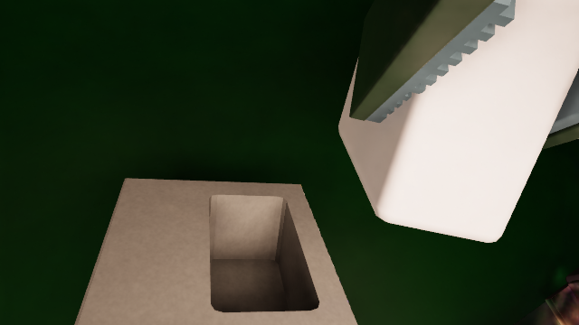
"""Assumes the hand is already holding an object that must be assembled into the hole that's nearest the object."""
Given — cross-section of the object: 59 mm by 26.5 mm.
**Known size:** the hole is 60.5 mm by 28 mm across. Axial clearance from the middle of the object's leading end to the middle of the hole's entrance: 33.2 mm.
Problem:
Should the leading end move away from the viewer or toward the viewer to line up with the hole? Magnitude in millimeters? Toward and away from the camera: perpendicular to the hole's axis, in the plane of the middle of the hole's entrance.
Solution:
10.0 mm away
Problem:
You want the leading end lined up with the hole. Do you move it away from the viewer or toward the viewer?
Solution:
Away
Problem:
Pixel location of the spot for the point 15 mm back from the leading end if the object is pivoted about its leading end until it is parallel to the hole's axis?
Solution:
(412, 123)
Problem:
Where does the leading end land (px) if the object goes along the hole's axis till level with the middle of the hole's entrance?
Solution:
(373, 285)
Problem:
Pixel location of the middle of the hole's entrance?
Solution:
(255, 242)
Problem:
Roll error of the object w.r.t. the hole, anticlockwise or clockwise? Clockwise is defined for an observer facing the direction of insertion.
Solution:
Clockwise
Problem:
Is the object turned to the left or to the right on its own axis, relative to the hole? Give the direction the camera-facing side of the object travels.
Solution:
Left
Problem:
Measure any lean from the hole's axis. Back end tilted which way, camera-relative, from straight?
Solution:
Away from the camera.
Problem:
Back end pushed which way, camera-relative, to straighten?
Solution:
Toward the camera.
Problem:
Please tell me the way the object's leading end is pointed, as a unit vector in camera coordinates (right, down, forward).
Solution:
[-0.24, 0.91, 0.34]
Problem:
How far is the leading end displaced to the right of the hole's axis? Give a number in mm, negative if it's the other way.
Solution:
36.1
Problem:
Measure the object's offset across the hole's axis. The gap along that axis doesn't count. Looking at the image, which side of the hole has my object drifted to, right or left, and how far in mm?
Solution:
Right, 36.1 mm
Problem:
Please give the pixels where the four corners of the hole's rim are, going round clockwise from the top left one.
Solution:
(208, 194), (285, 196), (322, 310), (210, 312)
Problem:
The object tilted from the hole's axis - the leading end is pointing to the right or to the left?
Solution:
Left
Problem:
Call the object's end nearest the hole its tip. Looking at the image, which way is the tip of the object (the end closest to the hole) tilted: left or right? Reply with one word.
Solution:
left
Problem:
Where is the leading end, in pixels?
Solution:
(399, 179)
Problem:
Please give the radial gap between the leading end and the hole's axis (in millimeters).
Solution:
37.4
